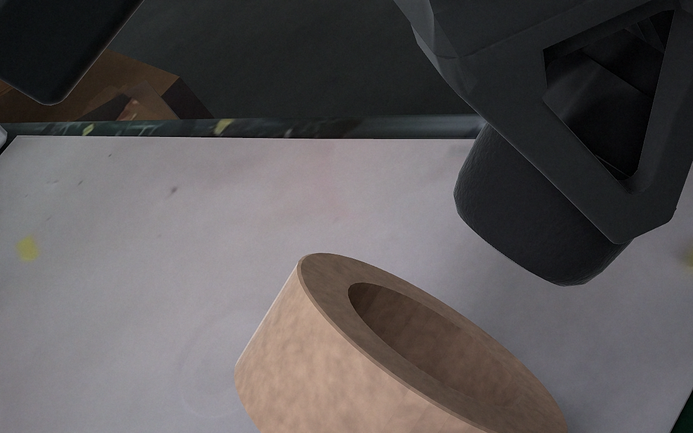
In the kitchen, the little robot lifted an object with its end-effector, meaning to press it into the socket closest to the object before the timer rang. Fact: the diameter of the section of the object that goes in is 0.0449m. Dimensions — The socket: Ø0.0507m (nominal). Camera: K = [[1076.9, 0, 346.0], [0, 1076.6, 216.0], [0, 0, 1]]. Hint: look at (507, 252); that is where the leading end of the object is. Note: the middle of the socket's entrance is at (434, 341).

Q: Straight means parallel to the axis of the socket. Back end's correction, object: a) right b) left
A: b

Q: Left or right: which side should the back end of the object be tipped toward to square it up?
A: Left

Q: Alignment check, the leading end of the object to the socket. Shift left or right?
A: Left

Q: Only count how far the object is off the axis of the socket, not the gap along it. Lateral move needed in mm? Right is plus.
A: -2.7 mm

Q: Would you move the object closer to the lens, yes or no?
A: Yes

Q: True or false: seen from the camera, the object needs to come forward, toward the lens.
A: True

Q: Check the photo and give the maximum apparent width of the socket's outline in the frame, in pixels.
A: 205 px

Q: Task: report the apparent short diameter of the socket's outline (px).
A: 57 px

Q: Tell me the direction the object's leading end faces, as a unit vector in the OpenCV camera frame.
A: [-0.54, 0.81, 0.23]

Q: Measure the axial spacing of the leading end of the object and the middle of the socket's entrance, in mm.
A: 28.6 mm

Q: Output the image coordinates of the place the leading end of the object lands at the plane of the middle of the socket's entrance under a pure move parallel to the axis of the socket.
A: (445, 345)
